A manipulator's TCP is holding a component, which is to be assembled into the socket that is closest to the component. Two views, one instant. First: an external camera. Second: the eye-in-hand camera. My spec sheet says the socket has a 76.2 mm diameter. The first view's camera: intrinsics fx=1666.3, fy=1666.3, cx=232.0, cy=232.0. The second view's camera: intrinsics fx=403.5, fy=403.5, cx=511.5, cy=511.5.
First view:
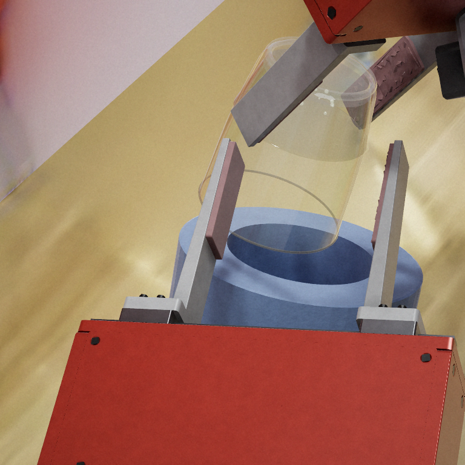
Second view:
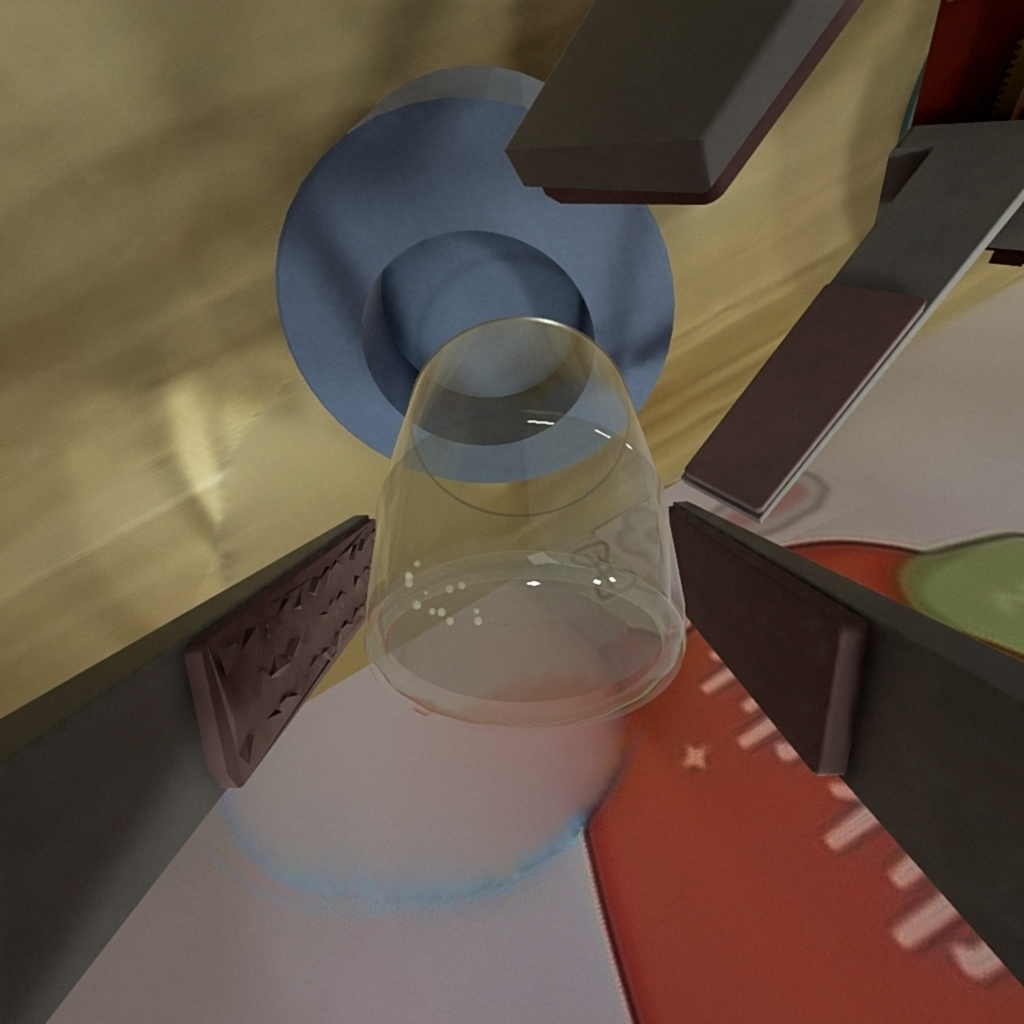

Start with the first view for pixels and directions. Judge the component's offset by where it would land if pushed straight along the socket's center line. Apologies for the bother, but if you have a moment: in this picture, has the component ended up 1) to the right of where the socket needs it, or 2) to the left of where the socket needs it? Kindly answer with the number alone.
2

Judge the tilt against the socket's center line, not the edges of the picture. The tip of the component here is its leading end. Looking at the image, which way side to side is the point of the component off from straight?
Left

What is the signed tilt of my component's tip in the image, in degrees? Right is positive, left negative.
-9°

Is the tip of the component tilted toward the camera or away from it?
away

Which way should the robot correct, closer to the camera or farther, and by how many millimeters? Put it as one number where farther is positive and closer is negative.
-1.4 mm

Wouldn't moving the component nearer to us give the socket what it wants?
Yes

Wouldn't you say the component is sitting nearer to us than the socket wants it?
No
